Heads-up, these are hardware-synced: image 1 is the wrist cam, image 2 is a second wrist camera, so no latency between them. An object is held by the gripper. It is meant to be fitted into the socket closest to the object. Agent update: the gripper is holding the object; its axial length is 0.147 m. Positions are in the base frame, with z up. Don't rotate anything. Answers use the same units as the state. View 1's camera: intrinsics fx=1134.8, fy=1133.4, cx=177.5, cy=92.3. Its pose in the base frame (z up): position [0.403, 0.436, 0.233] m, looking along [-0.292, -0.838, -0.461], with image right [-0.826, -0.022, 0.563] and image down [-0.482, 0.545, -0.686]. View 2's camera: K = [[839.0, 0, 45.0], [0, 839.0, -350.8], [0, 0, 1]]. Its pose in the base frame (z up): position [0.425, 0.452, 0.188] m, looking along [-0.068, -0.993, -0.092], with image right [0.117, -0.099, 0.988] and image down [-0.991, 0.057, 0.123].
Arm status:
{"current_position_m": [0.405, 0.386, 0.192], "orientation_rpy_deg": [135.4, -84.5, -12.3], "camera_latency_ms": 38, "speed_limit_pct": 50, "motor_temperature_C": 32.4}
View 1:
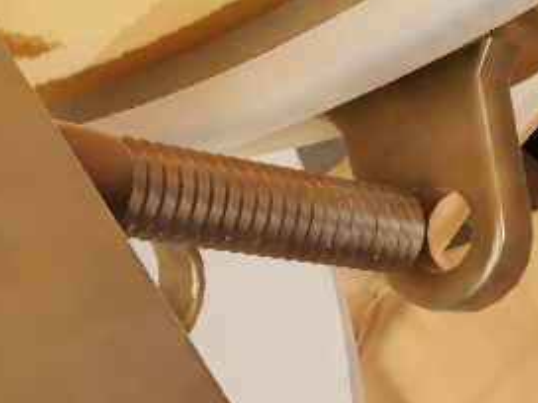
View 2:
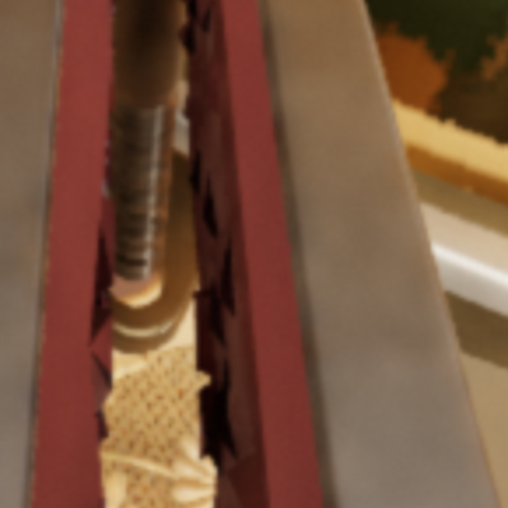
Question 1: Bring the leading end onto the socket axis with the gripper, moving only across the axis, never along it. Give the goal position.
[0.405, 0.386, 0.193]
